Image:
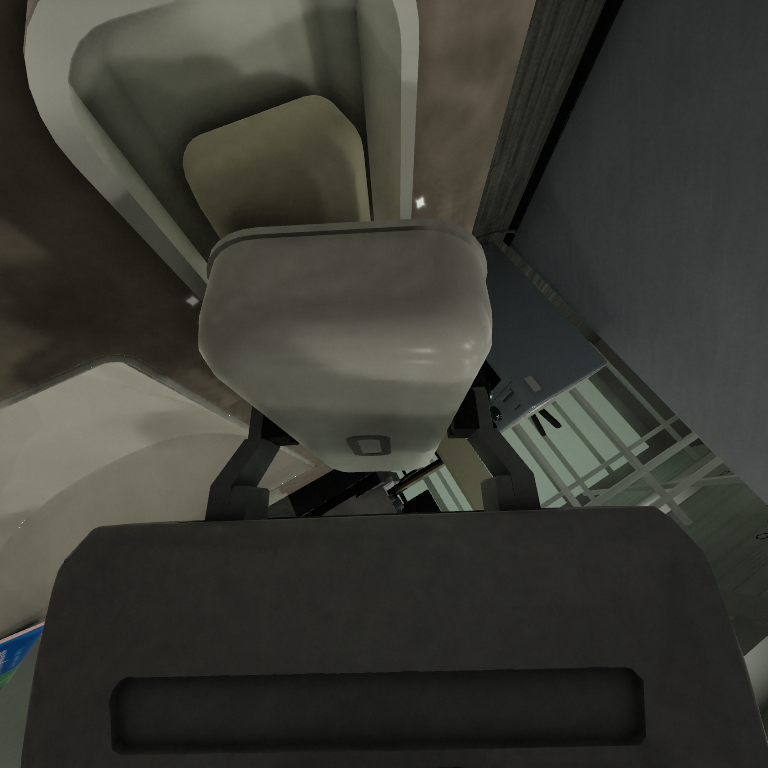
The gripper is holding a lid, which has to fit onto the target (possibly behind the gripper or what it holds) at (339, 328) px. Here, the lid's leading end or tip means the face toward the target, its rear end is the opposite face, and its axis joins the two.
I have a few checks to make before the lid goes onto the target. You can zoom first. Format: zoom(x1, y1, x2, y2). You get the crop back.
zoom(210, 120, 670, 580)
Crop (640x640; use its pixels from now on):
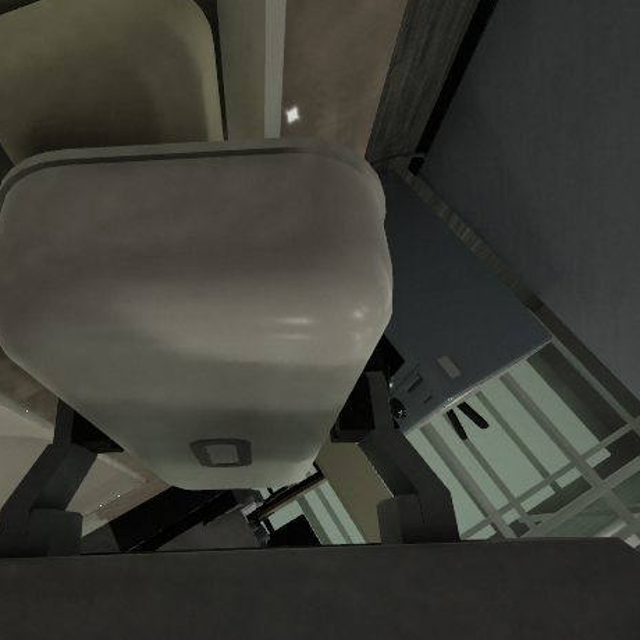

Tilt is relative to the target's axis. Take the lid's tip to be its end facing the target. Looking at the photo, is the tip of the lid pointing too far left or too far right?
It's pointing too far right.

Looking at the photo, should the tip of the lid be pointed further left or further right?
It should be pointed further left.
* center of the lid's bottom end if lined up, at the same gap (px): (212, 345)

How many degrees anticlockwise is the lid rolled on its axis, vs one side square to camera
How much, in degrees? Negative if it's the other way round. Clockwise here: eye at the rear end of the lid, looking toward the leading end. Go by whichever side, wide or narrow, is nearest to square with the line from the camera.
5
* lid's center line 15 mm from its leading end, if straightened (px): (246, 407)
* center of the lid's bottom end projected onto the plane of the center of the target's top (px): (193, 317)

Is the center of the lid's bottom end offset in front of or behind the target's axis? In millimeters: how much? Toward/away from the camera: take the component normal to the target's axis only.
17.4 mm behind

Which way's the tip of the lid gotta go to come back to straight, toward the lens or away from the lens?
Toward
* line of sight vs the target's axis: 57°
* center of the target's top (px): (179, 289)
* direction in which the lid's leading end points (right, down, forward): [-0.03, -0.91, 0.40]
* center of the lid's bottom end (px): (222, 367)
